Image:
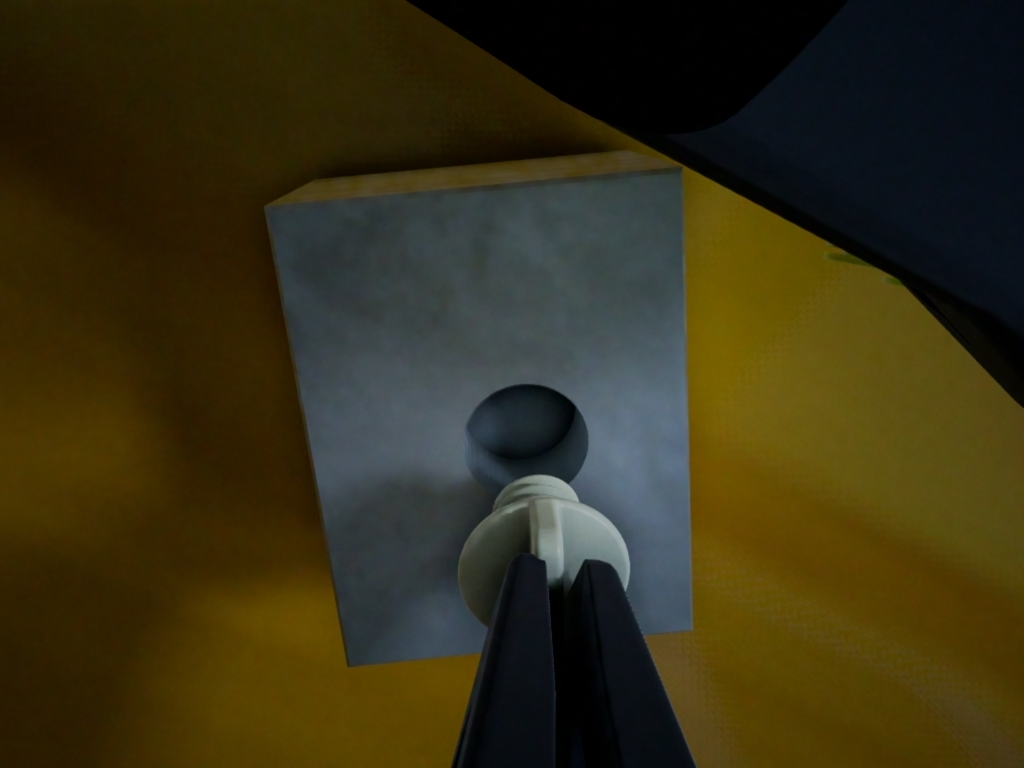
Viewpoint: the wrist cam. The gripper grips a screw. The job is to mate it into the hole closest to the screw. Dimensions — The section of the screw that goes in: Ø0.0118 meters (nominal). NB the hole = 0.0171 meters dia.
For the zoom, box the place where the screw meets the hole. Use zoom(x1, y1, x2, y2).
zoom(390, 280, 740, 630)
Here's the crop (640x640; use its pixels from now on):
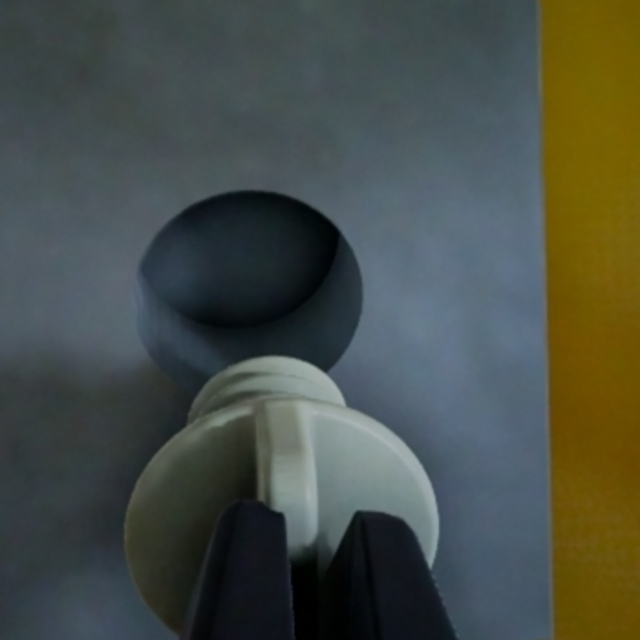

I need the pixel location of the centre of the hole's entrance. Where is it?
(248, 299)

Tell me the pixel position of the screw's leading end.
(268, 415)

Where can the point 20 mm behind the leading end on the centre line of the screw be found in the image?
(291, 585)

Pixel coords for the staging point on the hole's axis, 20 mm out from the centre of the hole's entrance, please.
(270, 425)

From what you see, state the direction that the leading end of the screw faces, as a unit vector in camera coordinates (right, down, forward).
[-0.05, -0.39, 0.92]

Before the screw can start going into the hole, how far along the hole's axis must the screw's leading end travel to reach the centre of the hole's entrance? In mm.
3.5 mm

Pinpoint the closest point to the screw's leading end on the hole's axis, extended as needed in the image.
(251, 318)

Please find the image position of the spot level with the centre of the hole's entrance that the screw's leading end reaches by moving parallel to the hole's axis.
(264, 394)

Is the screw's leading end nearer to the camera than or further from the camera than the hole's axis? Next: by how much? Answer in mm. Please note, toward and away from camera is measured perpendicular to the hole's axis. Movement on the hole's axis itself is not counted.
further, 7.9 mm

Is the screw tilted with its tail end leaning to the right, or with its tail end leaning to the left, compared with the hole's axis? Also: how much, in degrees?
left, 1°

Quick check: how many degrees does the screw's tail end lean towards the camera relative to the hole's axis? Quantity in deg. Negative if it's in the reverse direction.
-4
